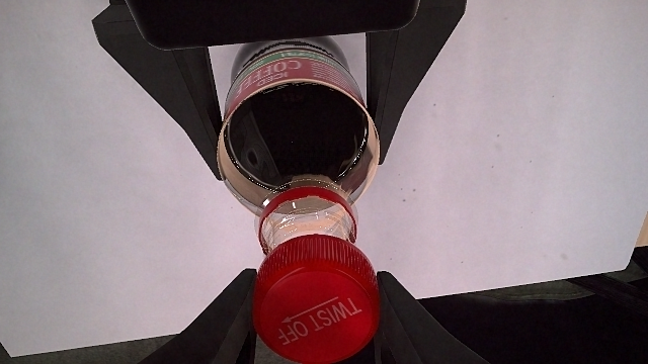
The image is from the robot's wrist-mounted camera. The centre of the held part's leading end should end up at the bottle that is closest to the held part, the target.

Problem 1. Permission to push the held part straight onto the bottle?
Not yet. Swing the held part's rear end 4° to the right and 10° further from the camera, pivoting on its leading end. Move the held part 0.07 cm to the left and 0.69 cm further from the camera. Then push it straight on.

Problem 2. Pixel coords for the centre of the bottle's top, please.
(311, 260)

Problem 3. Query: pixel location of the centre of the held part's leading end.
(316, 285)

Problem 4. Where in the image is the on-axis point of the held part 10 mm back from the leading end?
(316, 311)

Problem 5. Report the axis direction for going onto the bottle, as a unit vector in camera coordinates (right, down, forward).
[-0.10, -0.54, 0.84]

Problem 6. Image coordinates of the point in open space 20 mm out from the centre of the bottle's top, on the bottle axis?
(317, 315)

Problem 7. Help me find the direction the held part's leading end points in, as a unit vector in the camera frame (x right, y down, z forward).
[-0.01, -0.39, 0.92]

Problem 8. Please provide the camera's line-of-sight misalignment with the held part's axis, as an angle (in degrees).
35

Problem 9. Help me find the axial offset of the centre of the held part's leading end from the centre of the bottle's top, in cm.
1.67

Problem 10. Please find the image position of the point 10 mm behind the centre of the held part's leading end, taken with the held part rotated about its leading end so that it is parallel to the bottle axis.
(320, 316)

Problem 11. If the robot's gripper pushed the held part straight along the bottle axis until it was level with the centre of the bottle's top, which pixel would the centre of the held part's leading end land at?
(311, 241)
